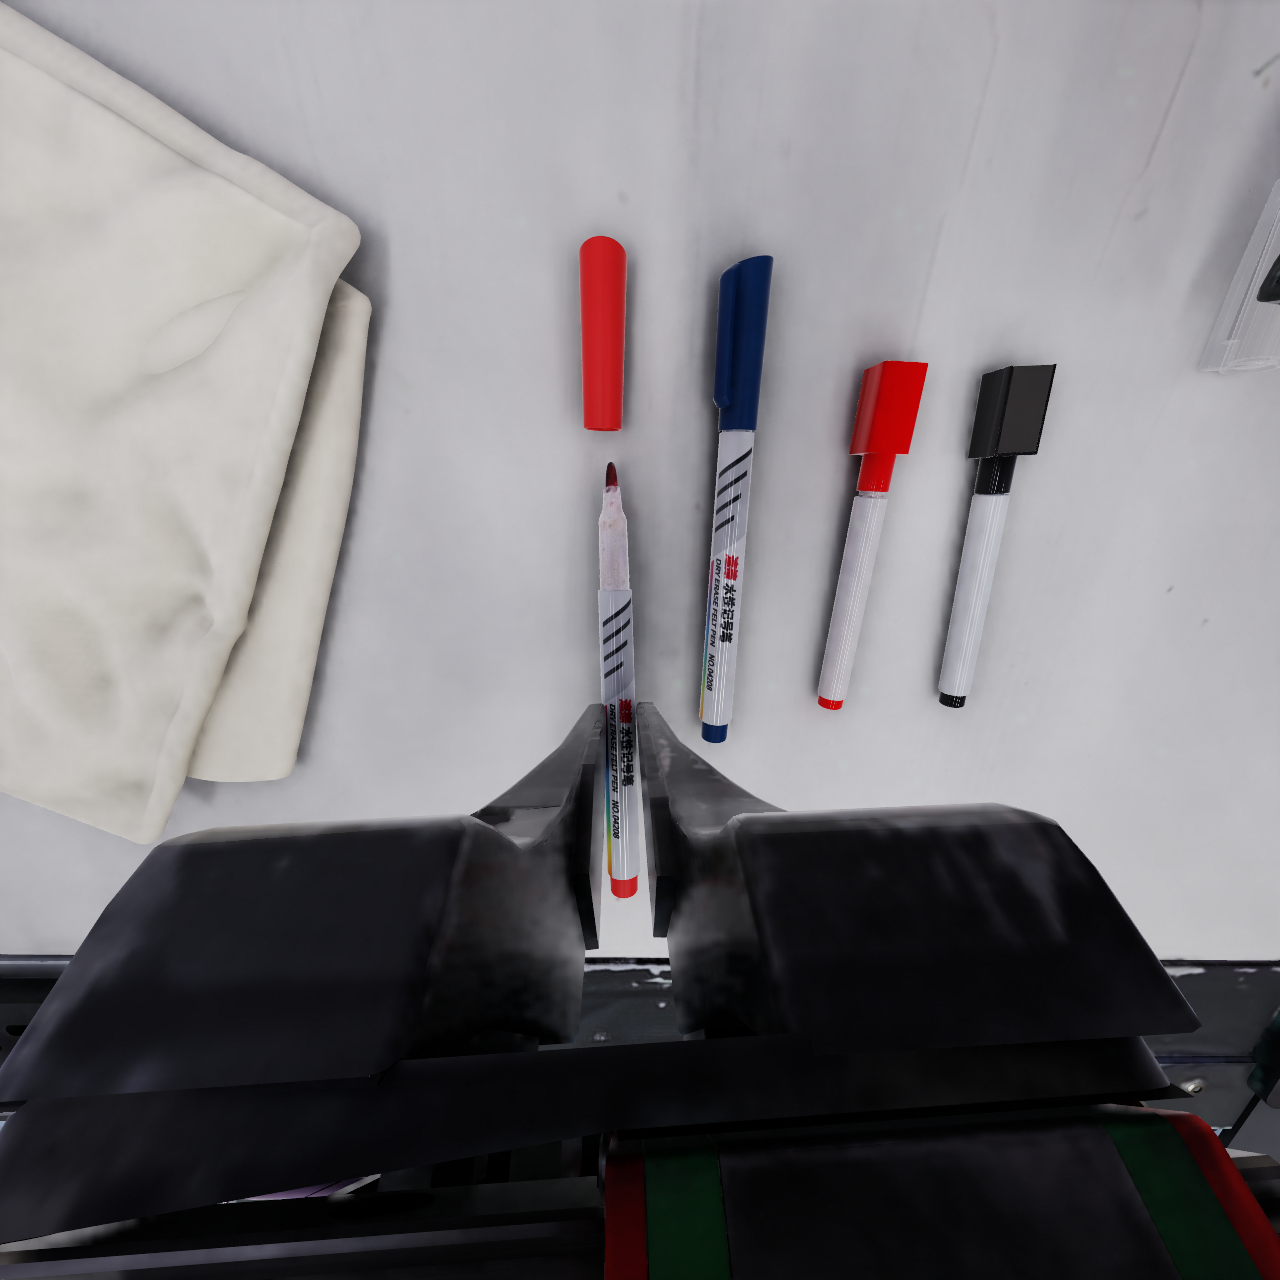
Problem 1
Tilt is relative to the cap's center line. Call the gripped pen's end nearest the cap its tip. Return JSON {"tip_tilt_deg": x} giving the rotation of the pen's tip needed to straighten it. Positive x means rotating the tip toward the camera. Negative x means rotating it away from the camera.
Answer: {"tip_tilt_deg": 10.0}
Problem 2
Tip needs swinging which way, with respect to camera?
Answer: Toward the camera.
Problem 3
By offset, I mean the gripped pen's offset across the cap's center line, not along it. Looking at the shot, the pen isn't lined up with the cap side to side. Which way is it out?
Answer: Right
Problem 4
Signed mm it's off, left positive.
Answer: -2 mm
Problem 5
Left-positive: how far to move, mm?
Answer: 2 mm
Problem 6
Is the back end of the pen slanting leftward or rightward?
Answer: It slants rightward.
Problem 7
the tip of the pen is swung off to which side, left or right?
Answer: left
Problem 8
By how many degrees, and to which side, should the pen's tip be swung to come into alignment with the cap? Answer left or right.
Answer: 2.2 degrees, right
